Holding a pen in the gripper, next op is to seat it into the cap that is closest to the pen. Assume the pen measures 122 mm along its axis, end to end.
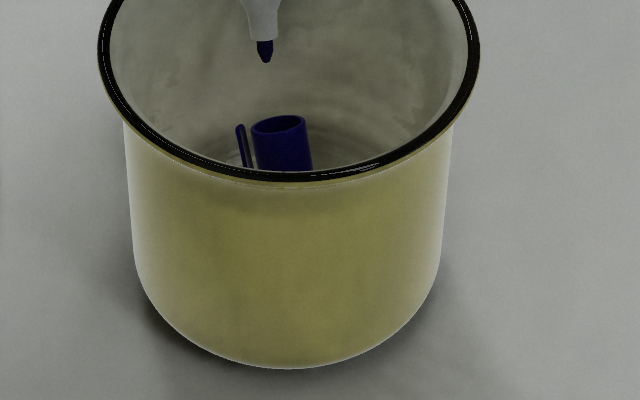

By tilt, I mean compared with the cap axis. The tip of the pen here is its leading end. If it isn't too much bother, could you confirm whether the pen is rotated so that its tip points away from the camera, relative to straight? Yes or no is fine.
Yes
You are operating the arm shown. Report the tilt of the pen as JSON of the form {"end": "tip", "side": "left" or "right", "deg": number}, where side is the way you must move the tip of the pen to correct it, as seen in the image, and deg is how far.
{"end": "tip", "side": "right", "deg": 5}
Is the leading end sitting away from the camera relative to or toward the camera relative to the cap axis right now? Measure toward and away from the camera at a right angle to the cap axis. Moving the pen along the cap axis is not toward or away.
toward
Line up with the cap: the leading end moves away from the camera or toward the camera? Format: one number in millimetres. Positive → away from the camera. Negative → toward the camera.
5
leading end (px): (266, 63)
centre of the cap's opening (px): (277, 124)
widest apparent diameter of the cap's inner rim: 47 px
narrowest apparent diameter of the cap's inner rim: 15 px
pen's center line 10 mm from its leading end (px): (263, 27)
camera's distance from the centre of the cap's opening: 43.6 cm
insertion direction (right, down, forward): [0.16, 0.92, 0.36]
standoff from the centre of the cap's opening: 19 mm
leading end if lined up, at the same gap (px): (265, 58)
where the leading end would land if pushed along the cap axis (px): (278, 130)
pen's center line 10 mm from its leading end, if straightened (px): (260, 27)
